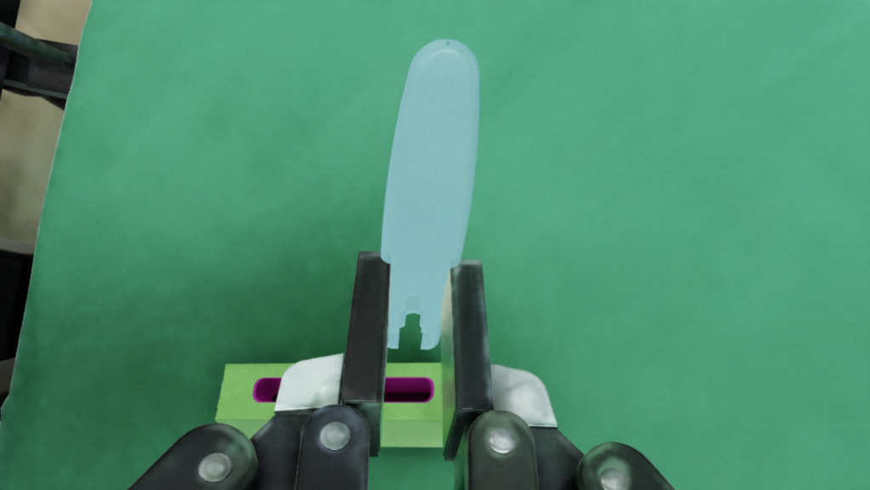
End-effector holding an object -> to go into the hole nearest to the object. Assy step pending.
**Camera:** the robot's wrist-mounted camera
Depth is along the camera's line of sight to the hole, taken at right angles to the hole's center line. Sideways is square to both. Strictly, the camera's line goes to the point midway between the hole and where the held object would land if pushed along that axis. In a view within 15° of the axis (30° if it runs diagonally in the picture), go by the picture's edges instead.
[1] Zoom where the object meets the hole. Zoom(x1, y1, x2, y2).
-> zoom(250, 200, 510, 460)
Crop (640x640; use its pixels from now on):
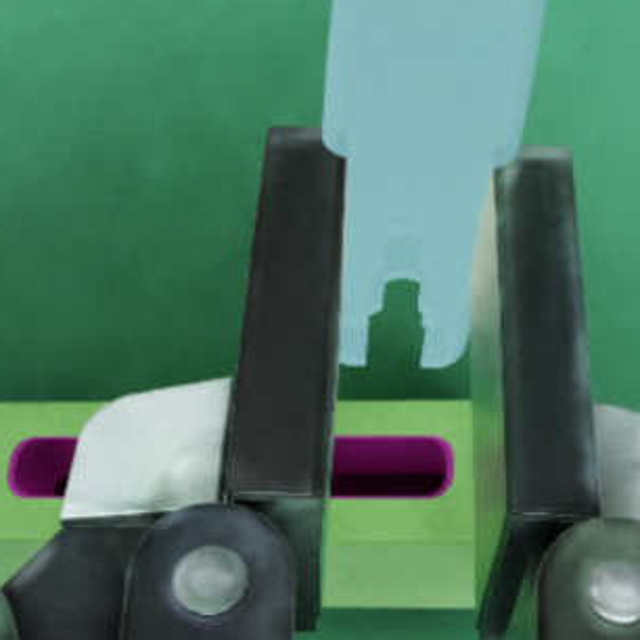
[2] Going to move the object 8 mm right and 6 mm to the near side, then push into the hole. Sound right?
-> Not yet. That move goes the wrong way. Tilt the object's back end 9° left and 6° to the far side, pivoting on its leading end. Shift the object 8 mm left and 6 mm to the near side. Then push it straight in.
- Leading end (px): [393, 342]
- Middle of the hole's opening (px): [373, 467]
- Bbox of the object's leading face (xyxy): [323, 317, 463, 368]
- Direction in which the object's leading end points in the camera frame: [-0.08, 0.47, 0.88]
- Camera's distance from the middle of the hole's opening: 20.3 cm
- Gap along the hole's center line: 20 mm
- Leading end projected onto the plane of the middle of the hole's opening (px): [415, 399]
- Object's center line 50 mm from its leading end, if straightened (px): [316, 137]
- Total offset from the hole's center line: 10 mm
